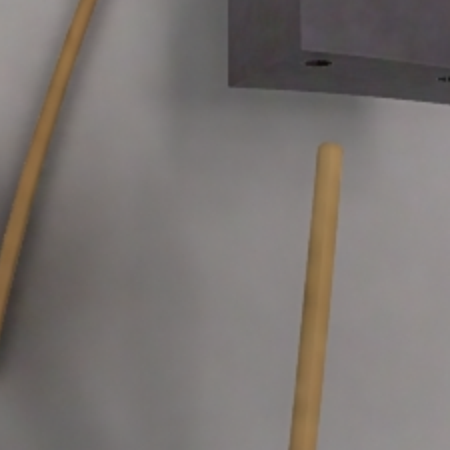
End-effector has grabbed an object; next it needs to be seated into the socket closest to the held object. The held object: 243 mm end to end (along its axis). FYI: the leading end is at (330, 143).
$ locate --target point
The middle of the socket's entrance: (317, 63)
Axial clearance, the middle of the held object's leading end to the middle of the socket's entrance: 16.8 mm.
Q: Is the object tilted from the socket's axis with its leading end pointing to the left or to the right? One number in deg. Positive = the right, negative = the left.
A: 5

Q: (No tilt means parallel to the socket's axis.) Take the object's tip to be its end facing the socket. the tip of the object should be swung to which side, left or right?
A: left

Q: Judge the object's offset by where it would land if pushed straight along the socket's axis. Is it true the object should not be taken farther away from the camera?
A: No
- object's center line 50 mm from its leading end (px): (307, 396)
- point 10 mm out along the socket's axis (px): (318, 112)
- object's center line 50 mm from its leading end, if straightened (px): (330, 402)
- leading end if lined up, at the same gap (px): (318, 146)
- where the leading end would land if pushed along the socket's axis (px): (329, 55)
